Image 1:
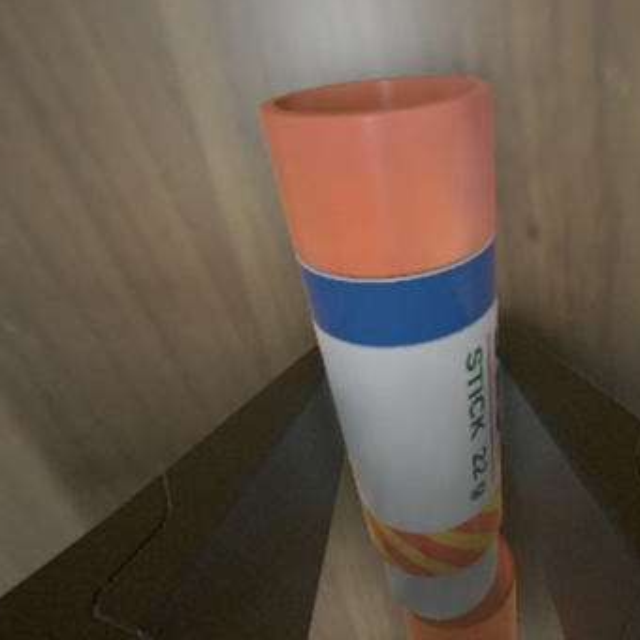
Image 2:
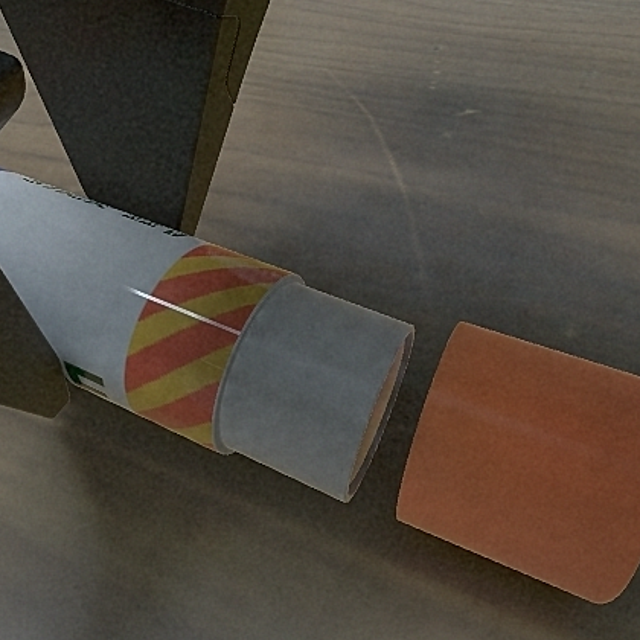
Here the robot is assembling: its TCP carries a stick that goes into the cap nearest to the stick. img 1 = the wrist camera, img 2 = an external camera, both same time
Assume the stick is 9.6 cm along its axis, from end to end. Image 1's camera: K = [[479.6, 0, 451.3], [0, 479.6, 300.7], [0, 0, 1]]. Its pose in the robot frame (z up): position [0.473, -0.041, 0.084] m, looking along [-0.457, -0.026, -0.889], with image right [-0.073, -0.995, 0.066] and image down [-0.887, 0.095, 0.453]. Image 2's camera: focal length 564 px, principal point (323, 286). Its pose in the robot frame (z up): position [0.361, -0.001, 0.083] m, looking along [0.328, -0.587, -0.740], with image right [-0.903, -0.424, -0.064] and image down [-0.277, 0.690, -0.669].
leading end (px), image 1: (441, 559)
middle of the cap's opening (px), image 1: (455, 566)
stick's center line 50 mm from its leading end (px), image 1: (418, 389)
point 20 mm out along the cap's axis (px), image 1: (449, 506)
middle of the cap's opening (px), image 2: (431, 418)
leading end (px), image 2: (382, 412)
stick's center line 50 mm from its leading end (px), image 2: (84, 288)
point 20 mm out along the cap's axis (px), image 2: (299, 370)
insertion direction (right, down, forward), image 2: [0.90, 0.27, -0.33]
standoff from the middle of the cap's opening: 5.9 mm
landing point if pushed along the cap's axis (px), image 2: (425, 428)
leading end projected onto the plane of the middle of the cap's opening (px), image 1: (443, 576)
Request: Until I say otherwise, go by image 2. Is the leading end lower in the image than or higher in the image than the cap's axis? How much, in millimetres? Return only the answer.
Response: lower, 1.5 mm
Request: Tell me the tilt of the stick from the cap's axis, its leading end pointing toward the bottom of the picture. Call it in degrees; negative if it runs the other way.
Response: 2
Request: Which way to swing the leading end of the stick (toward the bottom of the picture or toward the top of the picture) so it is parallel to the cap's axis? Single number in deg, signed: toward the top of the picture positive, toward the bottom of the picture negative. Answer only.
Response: 2
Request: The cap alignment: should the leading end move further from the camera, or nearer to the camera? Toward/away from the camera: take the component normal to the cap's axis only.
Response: further
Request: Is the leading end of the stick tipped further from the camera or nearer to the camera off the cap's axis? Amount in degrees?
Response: further, 4°
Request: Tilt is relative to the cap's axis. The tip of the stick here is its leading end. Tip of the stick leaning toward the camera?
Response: No
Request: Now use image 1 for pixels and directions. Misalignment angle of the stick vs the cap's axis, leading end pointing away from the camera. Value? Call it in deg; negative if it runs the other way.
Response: 5
